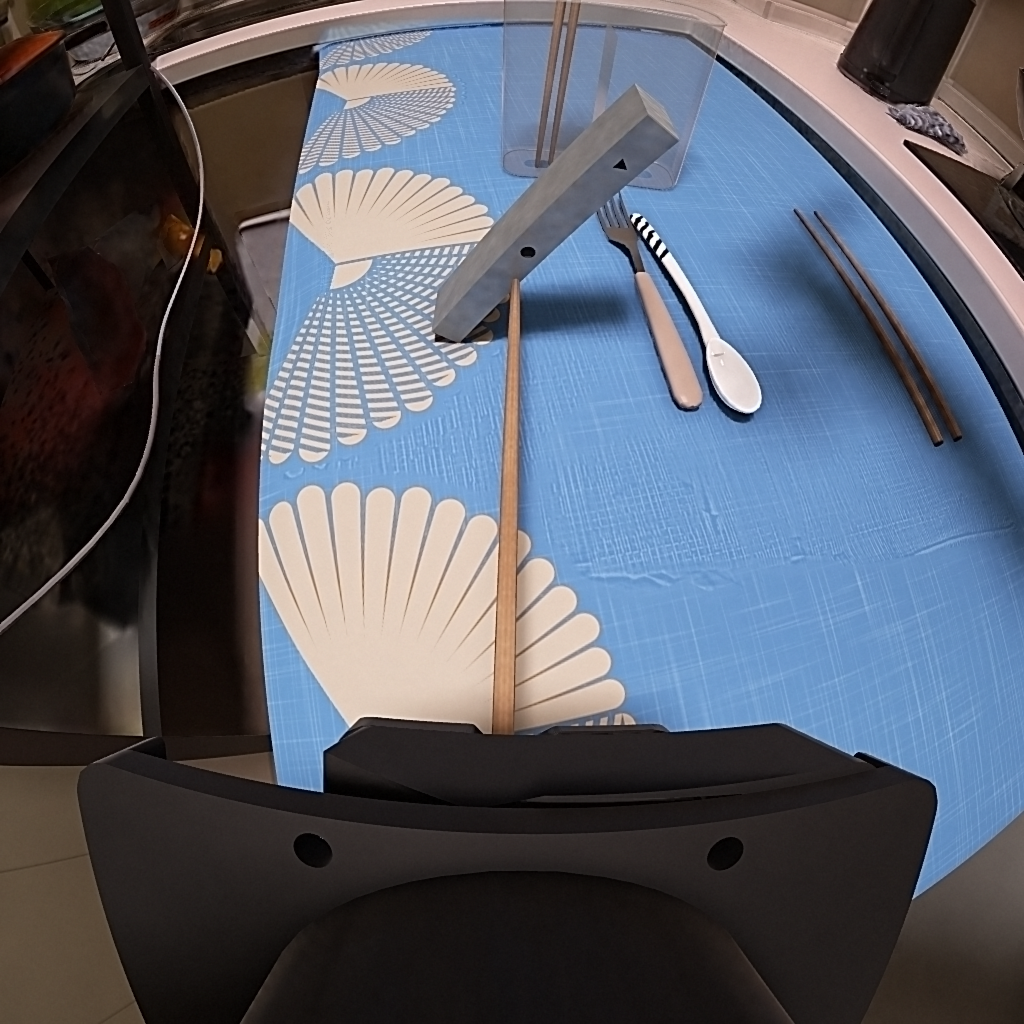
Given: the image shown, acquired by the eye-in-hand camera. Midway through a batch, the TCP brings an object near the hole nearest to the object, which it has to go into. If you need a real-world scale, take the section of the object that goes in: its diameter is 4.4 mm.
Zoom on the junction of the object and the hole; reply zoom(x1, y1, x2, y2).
zoom(460, 210, 570, 320)
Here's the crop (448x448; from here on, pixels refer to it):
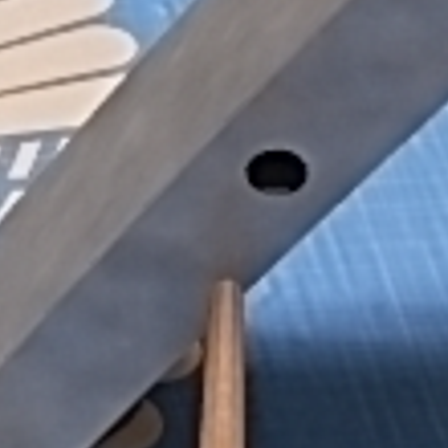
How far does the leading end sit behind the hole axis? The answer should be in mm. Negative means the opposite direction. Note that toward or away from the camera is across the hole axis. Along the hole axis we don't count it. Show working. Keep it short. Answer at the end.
Leading end at [227, 287], hole at [276, 172]
Gap along the axis ≈ 0.3 mm
Pushed straight in, it lands at [227, 286]
Its miss has a component of 114.1 px away from the viewer
Scale that way ≈ 6.54 px/mm
Offset = 114.1 / 6.54 = 17.4 mm
Final answer: 17.4
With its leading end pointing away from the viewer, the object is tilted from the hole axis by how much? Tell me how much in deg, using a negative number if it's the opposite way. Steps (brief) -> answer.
If it were straight, the object would be seen about 43° from end-on
It's seen about 38° from end-on
Its tail end leans 43 - 38 = 5° toward the viewer, so its leading end points away from the viewer
Final answer: 5
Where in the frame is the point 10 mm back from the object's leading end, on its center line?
[225, 341]
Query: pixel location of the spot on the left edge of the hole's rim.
[245, 172]
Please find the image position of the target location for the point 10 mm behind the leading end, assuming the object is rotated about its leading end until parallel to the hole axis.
[225, 346]
